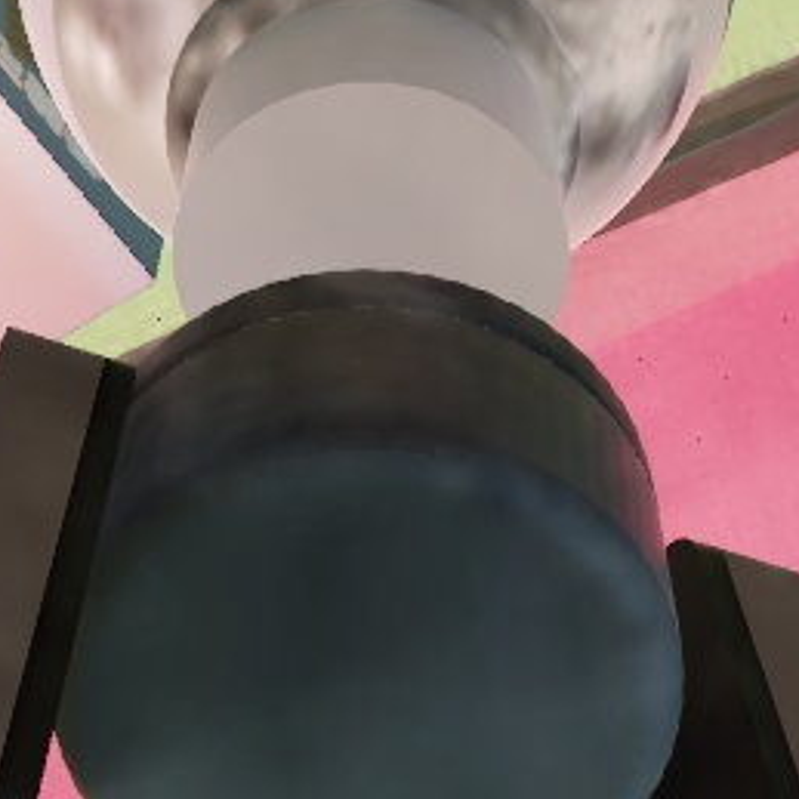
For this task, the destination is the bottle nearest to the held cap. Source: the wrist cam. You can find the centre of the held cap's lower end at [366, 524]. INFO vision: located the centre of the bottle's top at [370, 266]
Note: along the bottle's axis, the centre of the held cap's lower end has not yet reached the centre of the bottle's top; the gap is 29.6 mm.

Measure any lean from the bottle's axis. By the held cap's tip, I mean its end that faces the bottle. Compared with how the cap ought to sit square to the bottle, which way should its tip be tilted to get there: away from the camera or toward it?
Toward it

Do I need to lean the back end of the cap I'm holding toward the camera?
No.

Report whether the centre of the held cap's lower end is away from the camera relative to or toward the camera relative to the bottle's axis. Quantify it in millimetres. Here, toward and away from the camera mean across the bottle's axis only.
0 mm
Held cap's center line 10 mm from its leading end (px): [367, 629]
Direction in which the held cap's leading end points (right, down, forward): [-0.02, -0.48, 0.87]
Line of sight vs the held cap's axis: 32 degrees
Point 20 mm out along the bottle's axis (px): [369, 429]
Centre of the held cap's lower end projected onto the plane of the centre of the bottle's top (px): [369, 264]
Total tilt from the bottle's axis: 4 degrees
